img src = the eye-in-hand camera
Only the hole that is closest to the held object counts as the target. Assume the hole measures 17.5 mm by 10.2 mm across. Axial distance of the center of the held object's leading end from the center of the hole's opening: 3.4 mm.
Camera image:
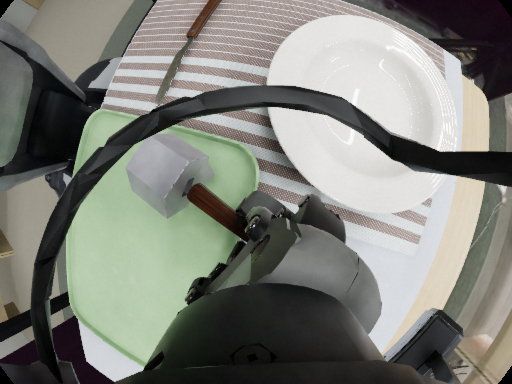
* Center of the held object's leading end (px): (191, 189)
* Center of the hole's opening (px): (187, 187)
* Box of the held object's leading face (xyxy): [185, 181, 197, 196]
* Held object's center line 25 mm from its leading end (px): (215, 208)
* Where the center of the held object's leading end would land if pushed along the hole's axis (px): (188, 186)
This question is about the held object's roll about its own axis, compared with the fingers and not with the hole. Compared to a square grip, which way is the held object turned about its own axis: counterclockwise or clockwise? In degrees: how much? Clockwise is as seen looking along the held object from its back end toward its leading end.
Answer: 7° counterclockwise
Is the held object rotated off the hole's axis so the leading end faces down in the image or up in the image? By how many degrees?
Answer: 4° up
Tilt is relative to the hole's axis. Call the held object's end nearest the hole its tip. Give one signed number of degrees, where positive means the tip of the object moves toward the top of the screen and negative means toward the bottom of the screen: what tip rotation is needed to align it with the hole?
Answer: -4
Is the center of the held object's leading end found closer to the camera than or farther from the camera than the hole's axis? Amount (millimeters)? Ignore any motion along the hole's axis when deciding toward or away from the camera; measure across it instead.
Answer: Unclear from this view: probably between 8.0 mm closer and 2.0 mm farther. I'd look again from closer, or from another side.
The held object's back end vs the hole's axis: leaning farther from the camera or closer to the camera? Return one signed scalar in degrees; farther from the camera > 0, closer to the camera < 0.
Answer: 12
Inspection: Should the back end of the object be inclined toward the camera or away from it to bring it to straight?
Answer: The back end should be inclined 12° toward the camera.
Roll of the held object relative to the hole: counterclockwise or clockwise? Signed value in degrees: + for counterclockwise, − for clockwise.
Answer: -9
